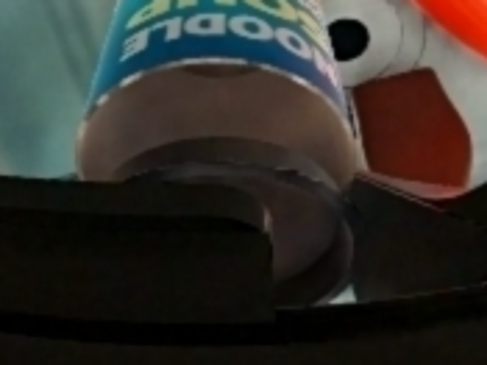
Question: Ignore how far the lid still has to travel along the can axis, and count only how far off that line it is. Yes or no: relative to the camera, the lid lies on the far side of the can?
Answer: Yes
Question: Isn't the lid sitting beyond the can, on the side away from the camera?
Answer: Yes
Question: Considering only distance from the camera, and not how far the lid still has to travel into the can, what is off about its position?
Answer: It is too far from the camera
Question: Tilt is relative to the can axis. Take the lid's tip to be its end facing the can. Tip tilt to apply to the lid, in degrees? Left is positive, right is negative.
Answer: -1.6°
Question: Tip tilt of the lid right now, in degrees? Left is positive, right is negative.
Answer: +1.6°
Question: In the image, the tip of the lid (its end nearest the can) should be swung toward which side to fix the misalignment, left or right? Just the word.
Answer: right
